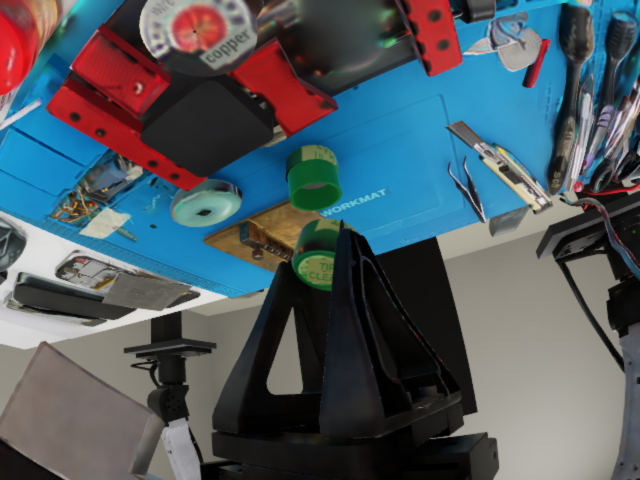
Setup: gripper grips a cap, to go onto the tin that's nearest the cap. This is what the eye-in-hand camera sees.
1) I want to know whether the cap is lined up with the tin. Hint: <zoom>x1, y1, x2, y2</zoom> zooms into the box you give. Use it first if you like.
<zoom>230, 130, 400, 300</zoom>
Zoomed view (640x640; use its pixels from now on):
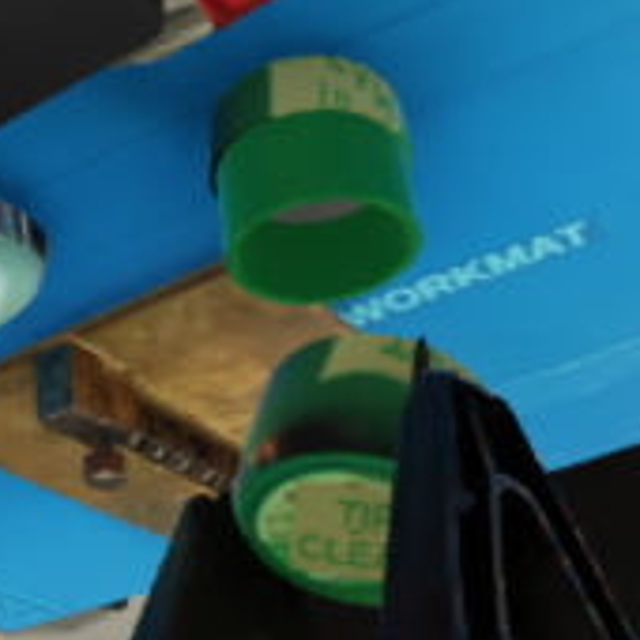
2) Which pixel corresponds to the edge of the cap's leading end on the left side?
(262,423)
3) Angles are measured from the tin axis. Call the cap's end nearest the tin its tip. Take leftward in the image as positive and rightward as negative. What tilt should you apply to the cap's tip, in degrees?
16°
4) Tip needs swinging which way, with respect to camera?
Toward the camera.
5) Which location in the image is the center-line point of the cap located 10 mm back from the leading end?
(366,487)
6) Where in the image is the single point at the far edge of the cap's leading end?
(380,508)
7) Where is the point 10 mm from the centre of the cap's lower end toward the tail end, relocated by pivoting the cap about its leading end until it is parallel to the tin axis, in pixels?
(393,503)
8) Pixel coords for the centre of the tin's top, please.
(323,252)
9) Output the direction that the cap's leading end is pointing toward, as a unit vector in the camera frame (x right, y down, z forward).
[0.18, -0.69, 0.70]
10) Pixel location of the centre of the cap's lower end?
(380,427)
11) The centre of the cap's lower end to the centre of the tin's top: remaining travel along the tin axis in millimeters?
26.6 mm
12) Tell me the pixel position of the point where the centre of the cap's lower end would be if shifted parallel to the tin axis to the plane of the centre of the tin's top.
(349,245)
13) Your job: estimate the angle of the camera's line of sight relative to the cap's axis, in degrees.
46
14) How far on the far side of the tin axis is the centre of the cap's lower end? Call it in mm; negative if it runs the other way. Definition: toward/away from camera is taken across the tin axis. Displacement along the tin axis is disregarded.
-0.7
